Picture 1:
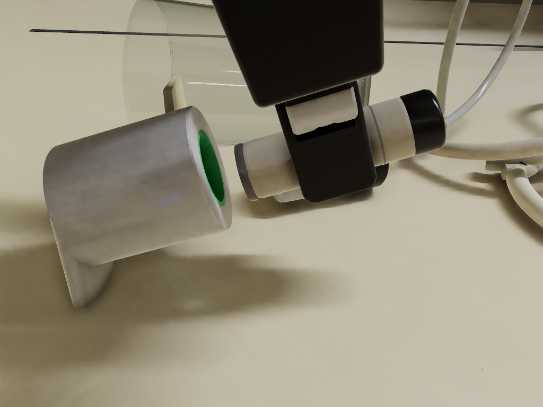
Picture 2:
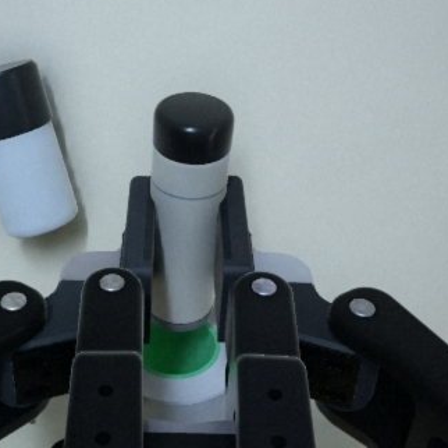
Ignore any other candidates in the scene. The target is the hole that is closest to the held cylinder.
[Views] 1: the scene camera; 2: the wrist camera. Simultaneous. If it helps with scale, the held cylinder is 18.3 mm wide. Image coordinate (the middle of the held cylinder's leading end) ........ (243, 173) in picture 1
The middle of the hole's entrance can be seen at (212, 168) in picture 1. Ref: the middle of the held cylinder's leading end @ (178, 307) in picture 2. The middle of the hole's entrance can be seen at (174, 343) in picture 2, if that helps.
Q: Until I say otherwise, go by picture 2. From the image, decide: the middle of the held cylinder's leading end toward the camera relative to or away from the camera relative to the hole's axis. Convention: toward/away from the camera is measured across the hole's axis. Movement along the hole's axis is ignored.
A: away
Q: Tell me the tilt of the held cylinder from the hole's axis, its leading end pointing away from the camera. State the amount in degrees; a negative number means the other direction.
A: 1
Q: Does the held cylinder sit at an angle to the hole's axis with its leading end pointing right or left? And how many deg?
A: 0 deg
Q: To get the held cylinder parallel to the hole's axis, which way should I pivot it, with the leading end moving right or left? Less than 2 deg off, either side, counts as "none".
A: none
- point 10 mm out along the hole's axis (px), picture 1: (243, 159)
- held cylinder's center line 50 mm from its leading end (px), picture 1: (403, 127)
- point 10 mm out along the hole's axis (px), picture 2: (176, 315)
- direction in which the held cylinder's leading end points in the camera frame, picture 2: [-0.07, 0.84, 0.53]
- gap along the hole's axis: 8.5 mm
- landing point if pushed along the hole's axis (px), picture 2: (176, 330)
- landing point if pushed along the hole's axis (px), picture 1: (217, 180)
